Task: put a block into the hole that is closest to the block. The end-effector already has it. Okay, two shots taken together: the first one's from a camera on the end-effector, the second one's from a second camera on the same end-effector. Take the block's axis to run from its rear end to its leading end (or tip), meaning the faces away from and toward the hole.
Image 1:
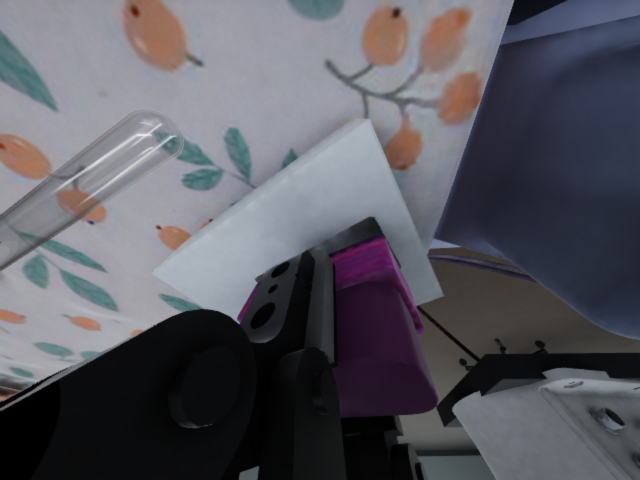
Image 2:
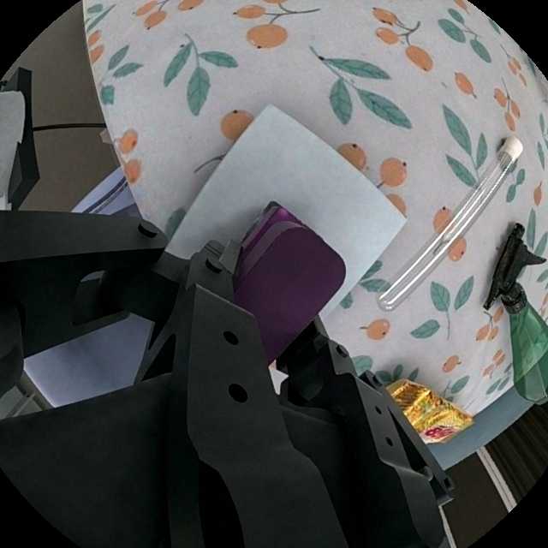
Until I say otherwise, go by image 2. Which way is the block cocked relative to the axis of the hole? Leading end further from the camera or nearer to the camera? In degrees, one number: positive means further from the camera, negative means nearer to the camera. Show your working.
Leading end at (259, 276)
30 mm back along its center line: (265, 301)
If it were straight, that would be at (254, 303)
The difference has a component of 3.0 px nearer to the camera
At about 2.4 px/mm, that's 3.0 / 2.4 = 1.2 mm
Its rear end leans asin(1.2 / 30) = 2° that way, so its leading end points further from the camera
So: 2

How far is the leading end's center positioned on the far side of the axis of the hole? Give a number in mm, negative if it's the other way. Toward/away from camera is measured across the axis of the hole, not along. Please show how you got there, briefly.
Image 2: leading end at (259, 276), hole at (260, 269)
Image 1: leading end at (327, 287), hole at (326, 274)
Let g be the gap along the axis, d the offset away from image 2's camera, and s the offset to the right in image 2
s ≈ 0.0 mm
In image 2 it looks 3.4 mm out along the axis: 0.31 g + 0.95 d = 3.4
In image 1 it looks 6.1 mm out along the axis: 0.69 g - 0.6 d - 0.41 s = 6.1
Solving: g = 9.3 mm, d = 0.5 mm
So: 0.5

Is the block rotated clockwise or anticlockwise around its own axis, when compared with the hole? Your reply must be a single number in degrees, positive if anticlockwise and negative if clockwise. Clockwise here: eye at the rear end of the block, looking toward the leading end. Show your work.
Across its leading end, its midline runs from (223, 322) to (300, 225)
Matched to the hole, that would run from (224, 323) to (298, 224)
So it's rolled about 2° clockwise
So: -2

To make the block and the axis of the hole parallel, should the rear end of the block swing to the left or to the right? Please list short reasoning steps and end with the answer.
Leading end at (259, 276)
30 mm back along its center line: (265, 301)
If it were straight, that would be at (254, 303)
The difference has a component of 10.5 px to the right
At about 2.68 px/mm, that's 10.5 / 2.68 = 3.9 mm
Its rear end leans asin(3.9 / 30) = 7° that way, so its leading end points to the left
So: Left
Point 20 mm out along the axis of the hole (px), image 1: (328, 308)
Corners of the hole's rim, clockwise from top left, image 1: (253, 279), (373, 214), (402, 269), (294, 314)
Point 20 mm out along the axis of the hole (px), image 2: (258, 283)
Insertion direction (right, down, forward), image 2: [0.00, -0.32, 0.95]
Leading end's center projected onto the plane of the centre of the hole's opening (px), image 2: (260, 270)
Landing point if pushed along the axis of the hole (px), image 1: (327, 273)

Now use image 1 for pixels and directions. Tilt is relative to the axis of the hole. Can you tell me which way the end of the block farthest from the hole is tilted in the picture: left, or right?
Left
